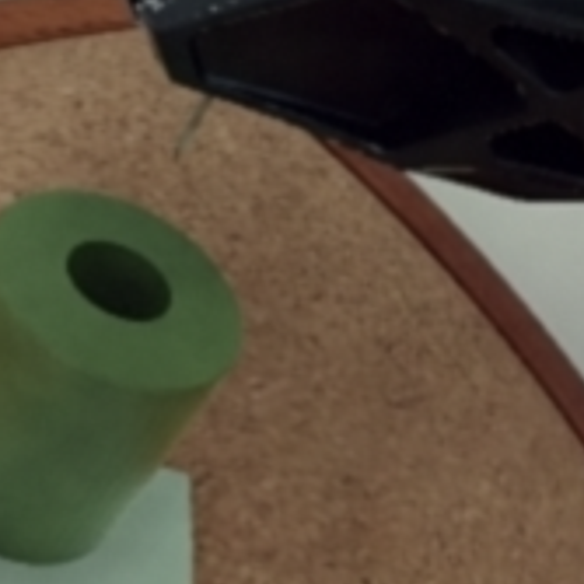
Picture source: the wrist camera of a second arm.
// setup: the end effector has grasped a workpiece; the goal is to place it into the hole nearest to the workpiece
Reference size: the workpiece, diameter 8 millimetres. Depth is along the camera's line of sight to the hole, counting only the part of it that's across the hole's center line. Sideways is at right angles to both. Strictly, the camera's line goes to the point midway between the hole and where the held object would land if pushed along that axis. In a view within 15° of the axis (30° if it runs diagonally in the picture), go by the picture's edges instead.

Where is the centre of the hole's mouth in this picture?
[119, 279]
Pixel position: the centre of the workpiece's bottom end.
[173, 161]
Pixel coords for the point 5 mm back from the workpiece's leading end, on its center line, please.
[193, 123]
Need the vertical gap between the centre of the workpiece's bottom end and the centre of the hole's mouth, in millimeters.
15.9 mm
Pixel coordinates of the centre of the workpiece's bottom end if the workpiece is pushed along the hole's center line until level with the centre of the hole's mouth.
[120, 274]
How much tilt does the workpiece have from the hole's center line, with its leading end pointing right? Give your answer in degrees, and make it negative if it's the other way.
-3
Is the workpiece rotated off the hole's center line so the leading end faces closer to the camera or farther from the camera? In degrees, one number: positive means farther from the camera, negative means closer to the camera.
+4
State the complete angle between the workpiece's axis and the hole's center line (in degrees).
5°
